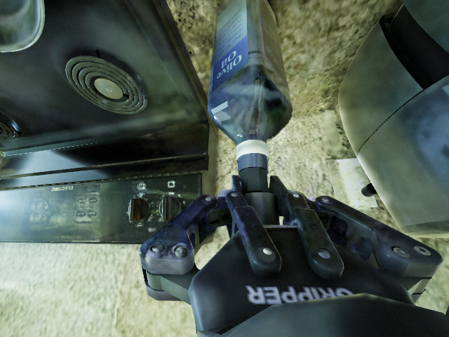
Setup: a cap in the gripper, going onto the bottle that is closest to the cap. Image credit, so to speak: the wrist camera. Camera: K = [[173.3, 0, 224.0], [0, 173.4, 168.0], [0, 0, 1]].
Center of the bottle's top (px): (254, 194)
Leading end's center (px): (258, 197)
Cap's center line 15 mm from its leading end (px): (259, 214)
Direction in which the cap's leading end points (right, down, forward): [0.02, -0.91, 0.42]
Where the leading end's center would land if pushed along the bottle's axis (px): (257, 193)
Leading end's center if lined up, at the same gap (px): (254, 198)
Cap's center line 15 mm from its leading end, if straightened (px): (259, 214)
